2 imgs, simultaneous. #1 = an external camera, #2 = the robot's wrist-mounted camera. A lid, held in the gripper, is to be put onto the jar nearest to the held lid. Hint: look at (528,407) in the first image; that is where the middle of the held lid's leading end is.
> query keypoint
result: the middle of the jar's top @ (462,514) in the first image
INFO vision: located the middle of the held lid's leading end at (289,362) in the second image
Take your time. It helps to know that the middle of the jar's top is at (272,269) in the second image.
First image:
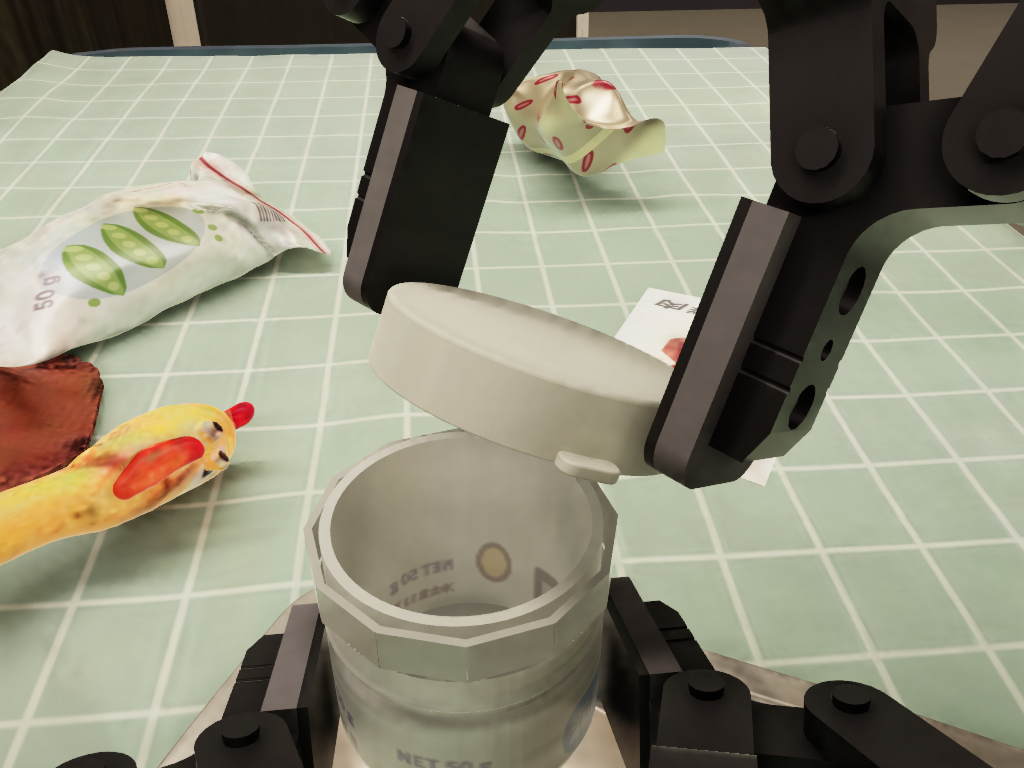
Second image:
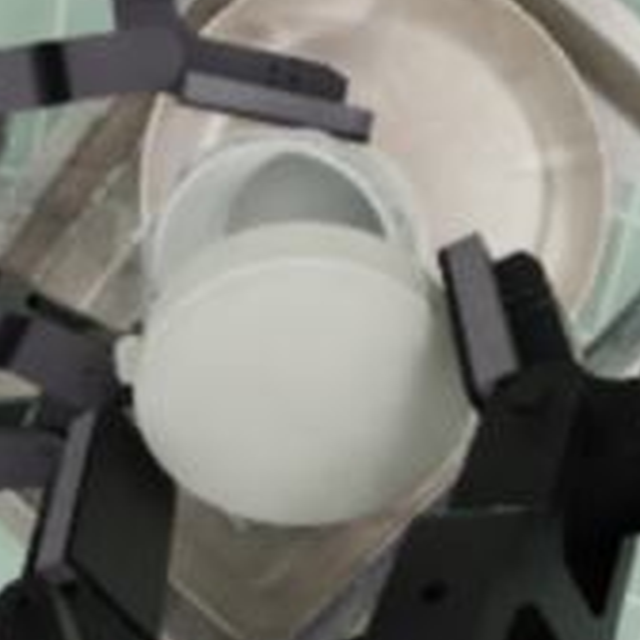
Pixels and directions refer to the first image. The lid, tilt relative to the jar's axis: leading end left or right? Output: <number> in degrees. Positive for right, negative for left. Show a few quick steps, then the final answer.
Leading end at (528,407)
10 mm back along its center line: (548,349)
If it were straight, that would be at (529,355)
The difference has a component of 20.1 px right
At about 6.35 px/mm, that's 20.1 / 6.35 = 3.2 mm
Its rear end leans asin(3.2 / 10) = 19° that way, so its leading end points left
Answer: -19
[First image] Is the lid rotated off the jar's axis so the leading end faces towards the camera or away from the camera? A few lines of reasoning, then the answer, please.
If it were straight, the lid would be seen about 54° from end-on
It's seen about 75° from end-on
Its rear end leans 75 - 54 = 21° away from the camera, so its leading end points towards the camera
Answer: towards
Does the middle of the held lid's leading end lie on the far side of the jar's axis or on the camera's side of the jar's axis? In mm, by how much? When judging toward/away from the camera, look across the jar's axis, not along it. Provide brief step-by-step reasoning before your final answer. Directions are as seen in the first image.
The first image: leading end at (528,407), jar at (462,514)
The second image: leading end at (289,362), jar at (272,269)
Let g be the gap along the axis, d the offset away from the first image's camera, and s the offset to the right in the first image
s ≈ 10.8 mm
In the first image it looks 16.8 mm out along the axis: 0.73 g + 0.68 d - 0.03 s = 16.8
In the second image it looks 4.7 mm out along the axis: 0.27 g - 0.66 d + 0.7 s = 4.7
Solving: g = 14.1 mm, d = 10.1 mm
Answer: far side, 10.1 mm
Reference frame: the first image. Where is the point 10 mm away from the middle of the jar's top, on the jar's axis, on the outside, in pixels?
(460,467)
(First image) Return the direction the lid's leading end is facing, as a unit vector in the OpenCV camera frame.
[-0.32, 0.92, 0.24]
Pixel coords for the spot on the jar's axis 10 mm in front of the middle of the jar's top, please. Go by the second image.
(258,277)
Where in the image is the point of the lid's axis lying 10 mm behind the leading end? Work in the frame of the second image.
(290,400)
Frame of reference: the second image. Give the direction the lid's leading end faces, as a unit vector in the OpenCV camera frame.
[0.00, -0.61, 0.79]
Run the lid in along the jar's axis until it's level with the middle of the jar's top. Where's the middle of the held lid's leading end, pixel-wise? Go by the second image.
(307,346)
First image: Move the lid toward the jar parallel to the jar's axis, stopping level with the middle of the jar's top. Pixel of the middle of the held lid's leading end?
(527,473)
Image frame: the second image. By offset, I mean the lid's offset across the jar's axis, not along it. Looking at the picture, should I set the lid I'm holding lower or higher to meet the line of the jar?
higher
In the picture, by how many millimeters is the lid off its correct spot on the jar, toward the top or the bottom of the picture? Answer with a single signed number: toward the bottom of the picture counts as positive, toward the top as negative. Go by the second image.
+13.5 mm
